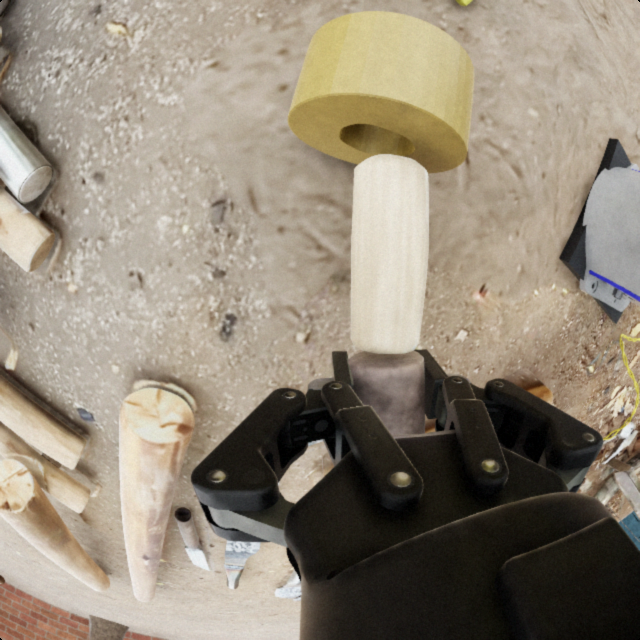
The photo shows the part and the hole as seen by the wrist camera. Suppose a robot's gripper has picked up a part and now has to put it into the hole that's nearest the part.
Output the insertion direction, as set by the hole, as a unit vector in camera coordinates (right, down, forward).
[0.21, -0.96, -0.19]
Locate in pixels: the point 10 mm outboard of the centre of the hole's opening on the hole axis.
(372, 158)
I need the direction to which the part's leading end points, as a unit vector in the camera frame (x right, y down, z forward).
[0.00, -0.99, -0.11]
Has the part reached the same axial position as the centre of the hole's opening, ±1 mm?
no
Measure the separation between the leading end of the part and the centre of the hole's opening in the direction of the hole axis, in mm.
13.4
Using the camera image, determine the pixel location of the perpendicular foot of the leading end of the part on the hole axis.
(371, 164)
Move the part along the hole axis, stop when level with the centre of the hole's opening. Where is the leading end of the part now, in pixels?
(392, 141)
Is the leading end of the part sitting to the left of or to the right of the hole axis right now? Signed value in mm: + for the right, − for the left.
8.4
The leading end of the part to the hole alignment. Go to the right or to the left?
left
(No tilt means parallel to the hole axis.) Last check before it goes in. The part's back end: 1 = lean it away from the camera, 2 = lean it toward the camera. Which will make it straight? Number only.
1
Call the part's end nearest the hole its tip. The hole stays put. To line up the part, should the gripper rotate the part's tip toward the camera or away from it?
Rotate the tip 3° toward the camera.
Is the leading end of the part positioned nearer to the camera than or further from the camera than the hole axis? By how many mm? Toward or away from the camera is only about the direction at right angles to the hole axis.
4.6 mm nearer
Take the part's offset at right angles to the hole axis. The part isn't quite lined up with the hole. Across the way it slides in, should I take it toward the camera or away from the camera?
away
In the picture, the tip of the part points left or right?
left
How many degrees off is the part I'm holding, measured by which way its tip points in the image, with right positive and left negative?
-13°
